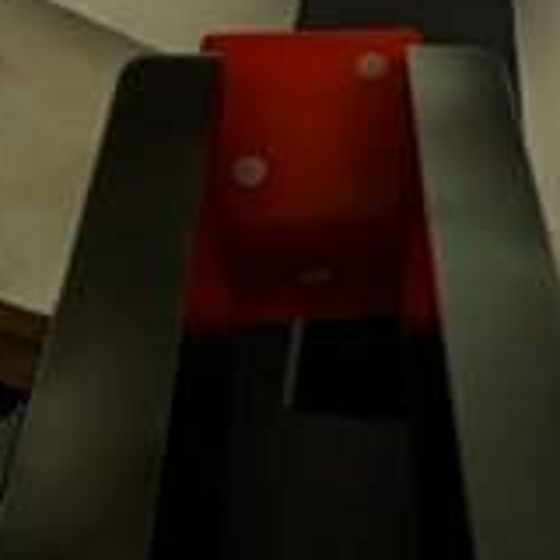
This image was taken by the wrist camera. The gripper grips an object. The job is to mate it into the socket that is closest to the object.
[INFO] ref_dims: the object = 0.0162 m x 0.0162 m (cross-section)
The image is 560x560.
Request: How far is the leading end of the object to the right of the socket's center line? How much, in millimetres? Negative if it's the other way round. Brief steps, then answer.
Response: Leading end at (316, 231), socket at (383, 335)
Gap along the axis ≈ 18.9 mm
Pushed straight in, it lands at (319, 366)
Its miss has a component of 63.9 px to the left
Scale that way ≈ 10.36 px/mm
Offset = 63.9 / 10.36 = 6.2 mm
Final answer: -6.2
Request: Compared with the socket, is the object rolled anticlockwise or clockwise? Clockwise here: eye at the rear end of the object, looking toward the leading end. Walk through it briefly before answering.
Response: Across its leading end, its midline runs from (217, 233) to (413, 228)
Matched to the socket, that would run from (218, 222) to (413, 239)
So it's rolled about 7° anticlockwise
Final answer: anticlockwise
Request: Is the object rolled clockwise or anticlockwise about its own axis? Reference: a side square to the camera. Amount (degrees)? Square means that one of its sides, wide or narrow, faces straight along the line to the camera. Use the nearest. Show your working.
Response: Across its leading end, its midline runs from (217, 233) to (413, 228)
Square to the camera, that would run from (217, 234) to (413, 228)
So it's rolled about 0°
Final answer: 0°
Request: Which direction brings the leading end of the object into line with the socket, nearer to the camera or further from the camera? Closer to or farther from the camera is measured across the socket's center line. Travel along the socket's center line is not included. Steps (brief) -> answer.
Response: Leading end at (316, 231), socket at (383, 335)
Gap along the axis ≈ 18.9 mm
Pushed straight in, it lands at (319, 366)
Its miss has a component of 31.7 px nearer to the camera
Scale that way ≈ 8.61 px/mm
Offset = 31.7 / 8.61 = 3.7 mm
Final answer: further
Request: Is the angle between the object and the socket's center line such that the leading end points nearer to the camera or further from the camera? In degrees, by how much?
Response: 14° further
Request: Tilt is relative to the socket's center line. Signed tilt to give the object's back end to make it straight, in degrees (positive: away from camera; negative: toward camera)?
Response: +14°
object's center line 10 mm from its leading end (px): (314, 165)
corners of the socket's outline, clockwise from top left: (302, 259), (475, 270), (478, 424), (278, 410)
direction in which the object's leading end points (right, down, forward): [-0.03, 0.55, 0.83]
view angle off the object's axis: 29°
